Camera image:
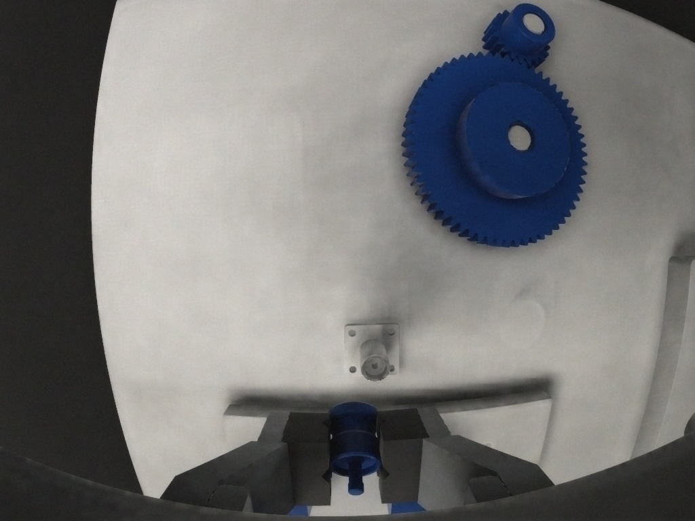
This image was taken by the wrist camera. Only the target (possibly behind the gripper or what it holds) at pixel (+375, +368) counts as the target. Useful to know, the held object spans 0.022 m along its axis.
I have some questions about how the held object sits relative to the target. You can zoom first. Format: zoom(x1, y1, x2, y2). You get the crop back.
zoom(220, 301, 440, 521)
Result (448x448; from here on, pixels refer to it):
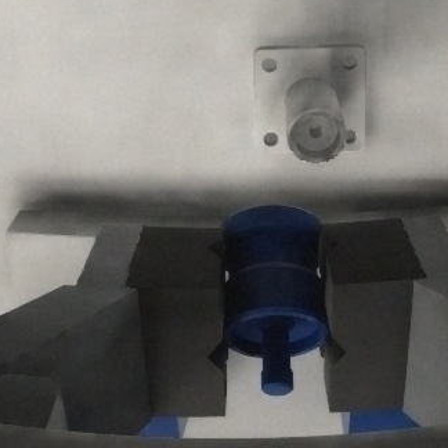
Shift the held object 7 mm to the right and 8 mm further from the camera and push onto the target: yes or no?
No. That move goes the wrong way. Swing the held object's rear end 24° nearer to the camera, pivoting on its leading end. Move the held object 7 mm to the right and 8 mm nearer to the camera. Then slide it straight on.
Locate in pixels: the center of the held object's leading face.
(271, 235)
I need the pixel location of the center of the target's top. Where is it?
(317, 137)
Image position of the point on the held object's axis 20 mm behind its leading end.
(277, 378)
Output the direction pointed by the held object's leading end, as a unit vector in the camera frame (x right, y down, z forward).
[-0.02, -0.49, 0.87]
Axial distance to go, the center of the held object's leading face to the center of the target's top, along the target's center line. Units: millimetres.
12 mm
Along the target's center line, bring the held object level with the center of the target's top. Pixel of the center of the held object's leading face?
(270, 191)
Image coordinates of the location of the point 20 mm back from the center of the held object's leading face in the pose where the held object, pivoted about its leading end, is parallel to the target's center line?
(273, 330)
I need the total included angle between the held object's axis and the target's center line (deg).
24°
